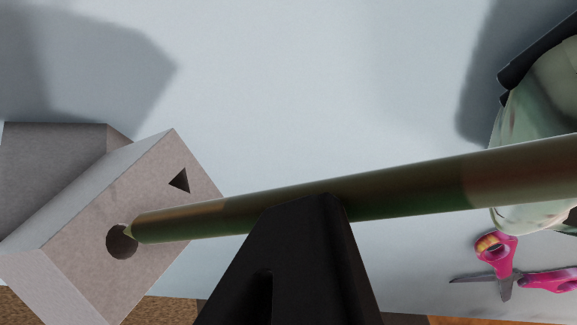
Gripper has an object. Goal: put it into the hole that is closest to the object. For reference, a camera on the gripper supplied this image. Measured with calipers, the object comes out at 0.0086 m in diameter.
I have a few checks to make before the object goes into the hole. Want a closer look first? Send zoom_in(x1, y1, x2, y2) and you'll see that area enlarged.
zoom_in(80, 180, 210, 310)
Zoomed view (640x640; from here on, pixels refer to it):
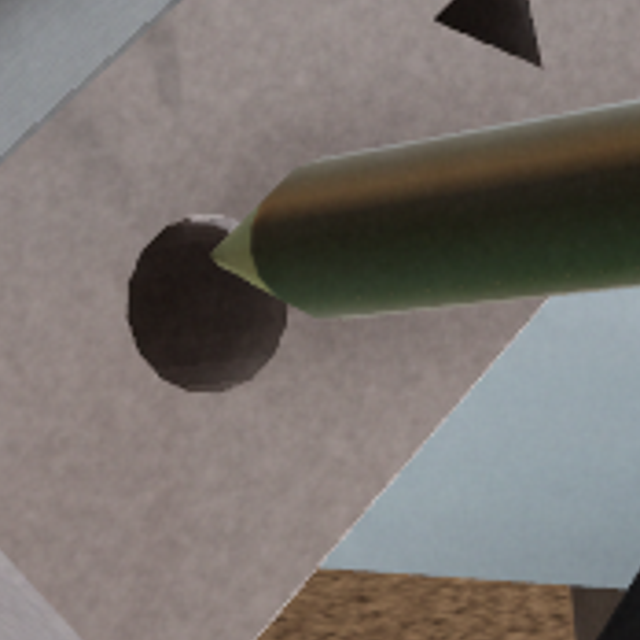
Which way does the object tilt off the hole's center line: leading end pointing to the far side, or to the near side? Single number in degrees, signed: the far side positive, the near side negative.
-0.7
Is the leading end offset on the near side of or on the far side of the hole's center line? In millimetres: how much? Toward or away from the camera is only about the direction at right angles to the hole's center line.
0.5 mm to the near side
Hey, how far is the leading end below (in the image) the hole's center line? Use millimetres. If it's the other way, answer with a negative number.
-2.6
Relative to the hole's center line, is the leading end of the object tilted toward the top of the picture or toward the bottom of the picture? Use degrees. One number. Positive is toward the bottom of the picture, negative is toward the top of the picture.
-0.7
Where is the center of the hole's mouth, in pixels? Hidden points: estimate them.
[209, 303]
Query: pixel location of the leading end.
[218, 255]
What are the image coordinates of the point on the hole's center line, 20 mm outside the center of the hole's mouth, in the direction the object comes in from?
[399, 275]
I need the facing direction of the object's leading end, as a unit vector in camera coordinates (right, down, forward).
[-0.72, 0.16, 0.68]
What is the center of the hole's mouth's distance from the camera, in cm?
16.4 cm
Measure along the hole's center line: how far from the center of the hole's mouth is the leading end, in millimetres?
2.5 mm
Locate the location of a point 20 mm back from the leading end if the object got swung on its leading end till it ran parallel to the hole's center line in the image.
[411, 221]
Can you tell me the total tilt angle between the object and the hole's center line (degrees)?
1.0
